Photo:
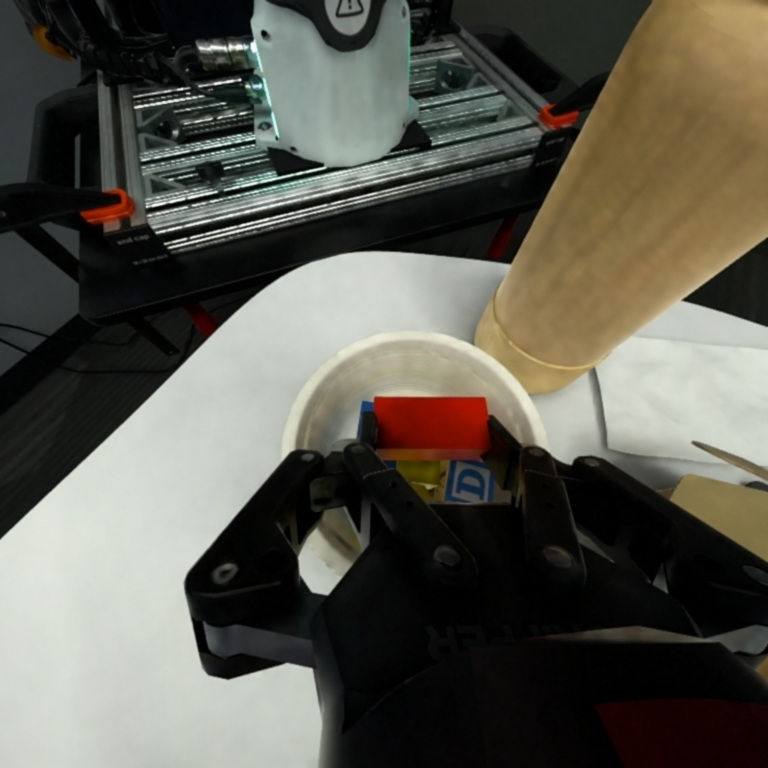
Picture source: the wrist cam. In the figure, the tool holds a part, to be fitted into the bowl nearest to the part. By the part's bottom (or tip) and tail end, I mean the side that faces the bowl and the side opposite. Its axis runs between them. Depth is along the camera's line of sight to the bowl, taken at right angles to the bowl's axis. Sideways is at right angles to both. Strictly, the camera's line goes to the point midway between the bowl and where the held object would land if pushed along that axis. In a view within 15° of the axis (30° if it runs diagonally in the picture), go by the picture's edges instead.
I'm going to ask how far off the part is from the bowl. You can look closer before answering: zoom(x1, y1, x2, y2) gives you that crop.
zoom(220, 210, 660, 650)
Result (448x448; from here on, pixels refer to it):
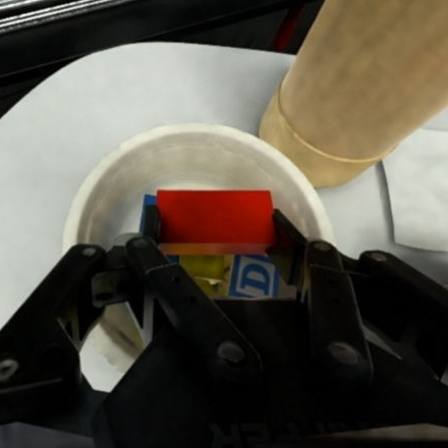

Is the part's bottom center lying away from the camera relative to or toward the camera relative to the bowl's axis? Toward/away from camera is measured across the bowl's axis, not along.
away

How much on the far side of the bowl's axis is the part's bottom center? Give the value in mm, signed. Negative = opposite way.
+4.9

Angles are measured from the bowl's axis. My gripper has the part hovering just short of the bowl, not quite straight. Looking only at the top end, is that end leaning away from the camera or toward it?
Away from the camera.

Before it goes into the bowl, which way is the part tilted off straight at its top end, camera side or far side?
Far side

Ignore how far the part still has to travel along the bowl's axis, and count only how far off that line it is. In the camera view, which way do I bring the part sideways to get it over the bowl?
To the left

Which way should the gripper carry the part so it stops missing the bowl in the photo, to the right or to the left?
It should carry it to the left.

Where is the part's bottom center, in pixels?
x=207, y=230

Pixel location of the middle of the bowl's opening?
x=200, y=236

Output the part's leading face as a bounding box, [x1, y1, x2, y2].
[156, 207, 262, 255]

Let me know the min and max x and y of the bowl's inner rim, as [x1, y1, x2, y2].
[76, 132, 323, 380]

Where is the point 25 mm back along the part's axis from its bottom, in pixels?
x=215, y=216

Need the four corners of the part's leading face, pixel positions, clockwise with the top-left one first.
x=156, y=207, x=255, y=207, x=262, y=254, x=156, y=255

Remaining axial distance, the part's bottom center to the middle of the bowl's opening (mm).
1.0 mm

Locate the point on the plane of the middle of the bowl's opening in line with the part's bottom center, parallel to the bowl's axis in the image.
x=207, y=231
